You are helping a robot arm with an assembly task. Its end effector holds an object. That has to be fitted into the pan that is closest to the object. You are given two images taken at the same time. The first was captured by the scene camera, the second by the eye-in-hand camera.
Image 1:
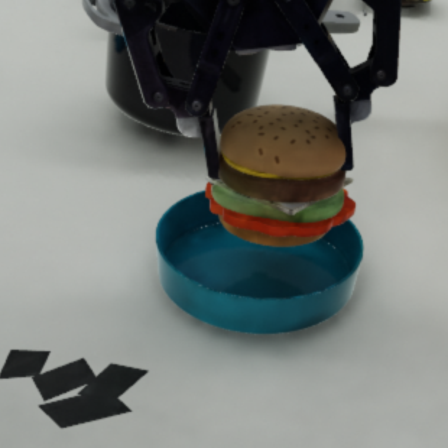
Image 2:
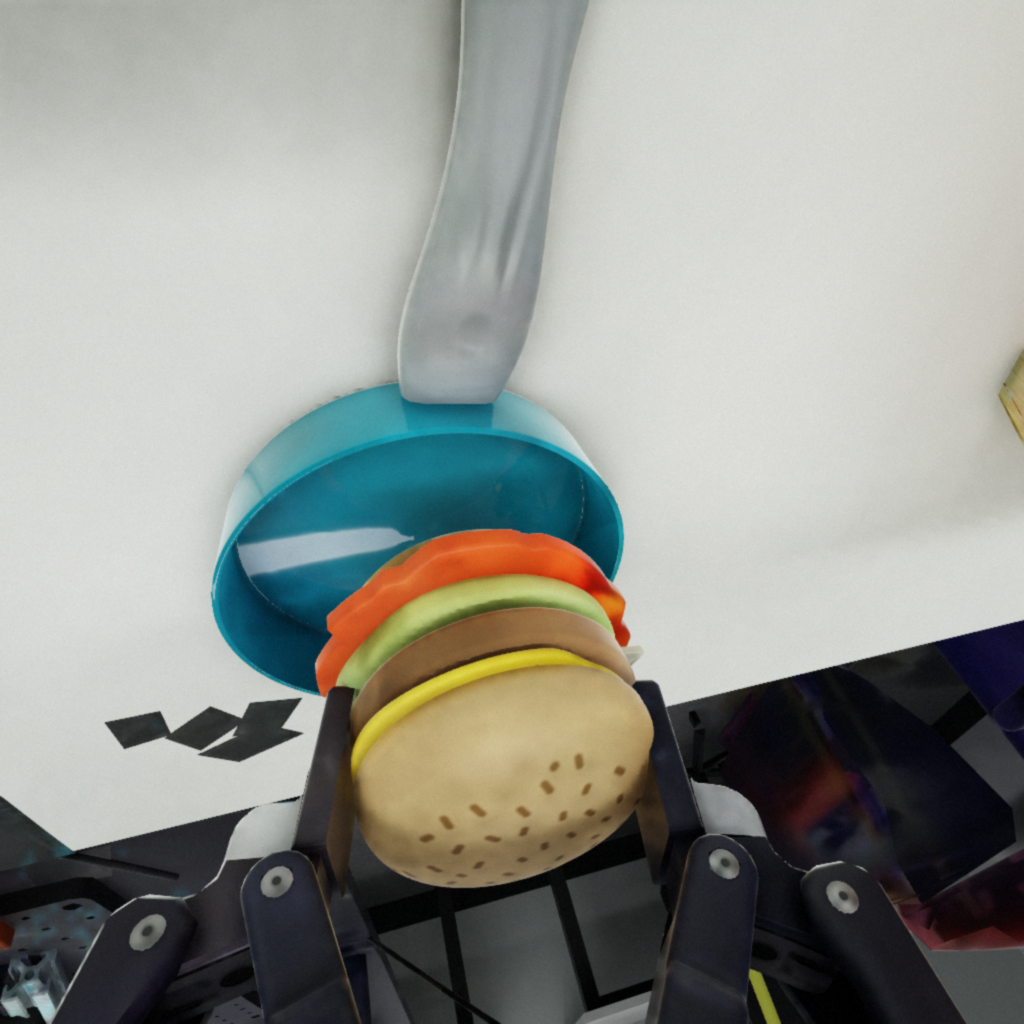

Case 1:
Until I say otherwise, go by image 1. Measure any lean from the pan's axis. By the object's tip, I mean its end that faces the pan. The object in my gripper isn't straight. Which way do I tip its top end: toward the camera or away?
Toward the camera.
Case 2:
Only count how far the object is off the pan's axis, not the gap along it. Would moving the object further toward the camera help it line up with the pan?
Yes
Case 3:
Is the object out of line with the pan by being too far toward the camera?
No
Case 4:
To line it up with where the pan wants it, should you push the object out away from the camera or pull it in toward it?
Pull in
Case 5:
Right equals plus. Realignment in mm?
-6.0 mm
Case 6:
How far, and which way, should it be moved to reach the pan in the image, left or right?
6.0 mm left
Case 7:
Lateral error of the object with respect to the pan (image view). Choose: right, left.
Right
